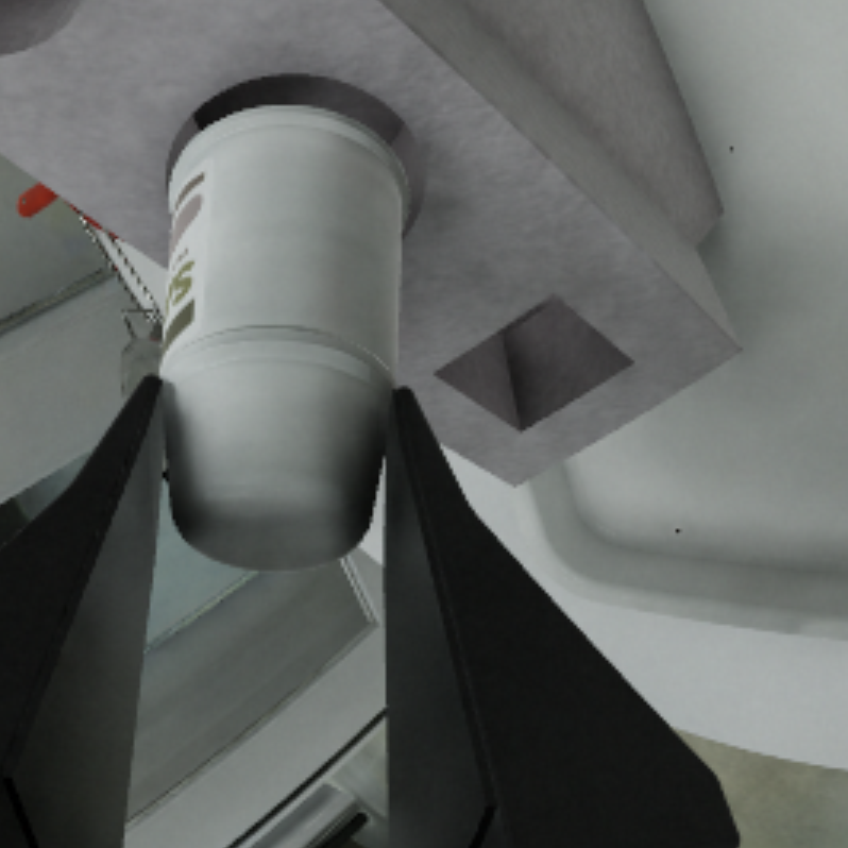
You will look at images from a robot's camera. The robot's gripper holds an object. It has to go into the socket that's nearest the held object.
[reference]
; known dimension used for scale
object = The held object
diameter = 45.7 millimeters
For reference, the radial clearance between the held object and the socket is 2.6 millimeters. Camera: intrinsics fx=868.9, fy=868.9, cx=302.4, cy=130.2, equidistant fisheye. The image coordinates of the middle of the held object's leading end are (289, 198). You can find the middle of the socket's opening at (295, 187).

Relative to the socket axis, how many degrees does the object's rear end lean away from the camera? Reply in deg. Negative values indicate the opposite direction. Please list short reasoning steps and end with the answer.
Leading end at (289, 198)
50 mm back along its center line: (279, 422)
If it were straight, that would be at (279, 403)
The difference has a component of 20.0 px farther from the camera
At about 4.04 px/mm, that's 20.0 / 4.04 = 5.0 mm
Its rear end leans asin(5.0 / 50) = 6° that way, so its leading end points closer to the camera
So: +6
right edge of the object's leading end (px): (407, 203)
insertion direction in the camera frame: [0.02, -0.55, 0.84]
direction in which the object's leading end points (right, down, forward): [0.02, -0.63, 0.78]
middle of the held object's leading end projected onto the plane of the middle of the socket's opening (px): (289, 188)
